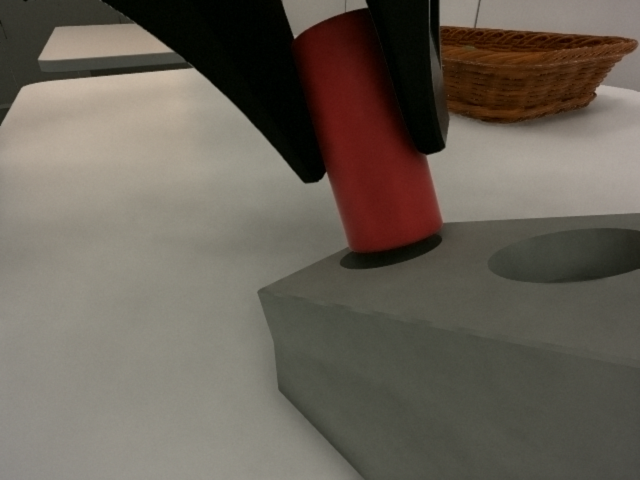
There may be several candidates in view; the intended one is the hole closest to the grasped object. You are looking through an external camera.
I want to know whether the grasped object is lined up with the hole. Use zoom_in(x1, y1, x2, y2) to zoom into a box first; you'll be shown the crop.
zoom_in(200, 20, 570, 390)
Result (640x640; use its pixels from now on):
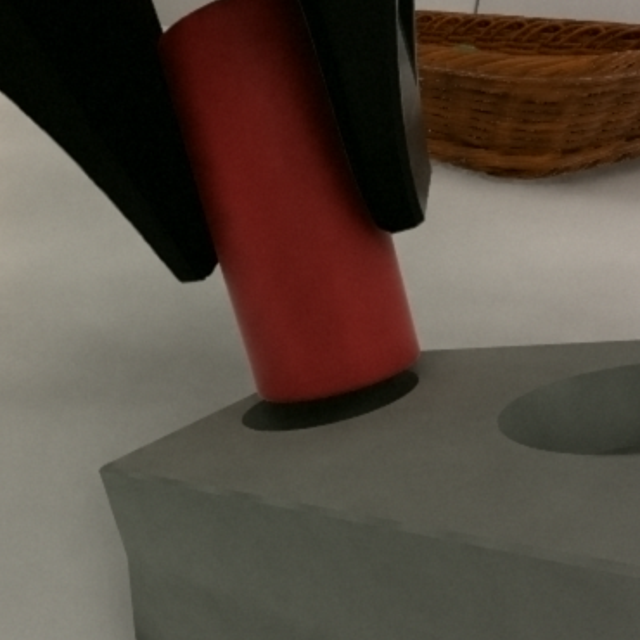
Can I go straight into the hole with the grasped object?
No. Move the grasped object 2 mm to the left and 6 mm nearer to the camera. Then guide it straight in.
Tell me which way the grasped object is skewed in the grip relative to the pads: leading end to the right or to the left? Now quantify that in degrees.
0°
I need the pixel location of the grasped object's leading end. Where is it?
x=337, y=374
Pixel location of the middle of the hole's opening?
x=328, y=397
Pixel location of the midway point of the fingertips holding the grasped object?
x=304, y=226
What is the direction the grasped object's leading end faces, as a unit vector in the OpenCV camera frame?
[0.29, 0.94, 0.19]
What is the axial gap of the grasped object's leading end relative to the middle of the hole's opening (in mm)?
2
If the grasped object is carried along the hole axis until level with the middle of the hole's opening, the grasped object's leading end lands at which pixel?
x=340, y=385
